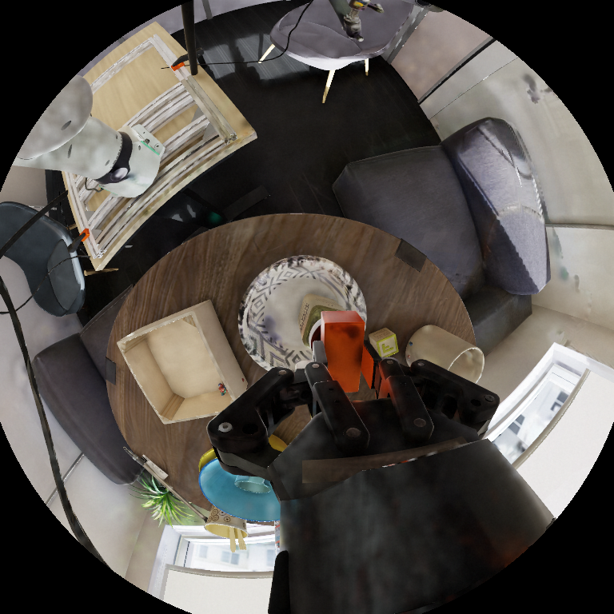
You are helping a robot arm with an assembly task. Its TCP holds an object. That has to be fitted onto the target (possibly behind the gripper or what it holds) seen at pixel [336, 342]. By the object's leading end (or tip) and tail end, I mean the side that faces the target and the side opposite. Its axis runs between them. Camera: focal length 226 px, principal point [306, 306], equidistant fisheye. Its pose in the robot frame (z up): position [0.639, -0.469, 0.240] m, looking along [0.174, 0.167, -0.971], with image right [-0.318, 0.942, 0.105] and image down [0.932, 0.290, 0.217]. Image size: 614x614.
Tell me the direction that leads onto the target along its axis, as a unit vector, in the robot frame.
[0.00, 0.00, -1.00]
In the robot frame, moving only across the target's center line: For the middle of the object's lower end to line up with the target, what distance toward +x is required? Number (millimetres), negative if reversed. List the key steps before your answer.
Move to the right ≈ -0.7 mm, along [-0.32, 0.95, 0.00]
Move toward the bottom of the picture ≈ 0.0 mm, along [0.95, 0.32, 0.00]
x: -0.7 × -0.32 + 0.0 × 0.95 = 0.2 mm
=> +0.2
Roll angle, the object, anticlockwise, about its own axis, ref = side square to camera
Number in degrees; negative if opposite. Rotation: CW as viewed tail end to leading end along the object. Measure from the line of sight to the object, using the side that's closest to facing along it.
-19
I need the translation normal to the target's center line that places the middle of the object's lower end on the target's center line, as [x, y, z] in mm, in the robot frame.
[0.2, -0.6, 0.0]
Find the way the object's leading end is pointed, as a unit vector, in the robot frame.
[-0.08, 0.06, -0.99]
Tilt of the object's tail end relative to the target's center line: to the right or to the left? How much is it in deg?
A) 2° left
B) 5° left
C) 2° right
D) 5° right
B
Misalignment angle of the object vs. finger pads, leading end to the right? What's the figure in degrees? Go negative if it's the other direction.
+1
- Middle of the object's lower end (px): [337, 344]
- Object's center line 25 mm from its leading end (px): [342, 358]
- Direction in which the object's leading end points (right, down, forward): [-0.02, -0.27, 0.96]
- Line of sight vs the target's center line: 26°
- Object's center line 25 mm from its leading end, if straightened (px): [345, 356]
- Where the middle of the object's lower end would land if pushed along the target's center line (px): [336, 342]
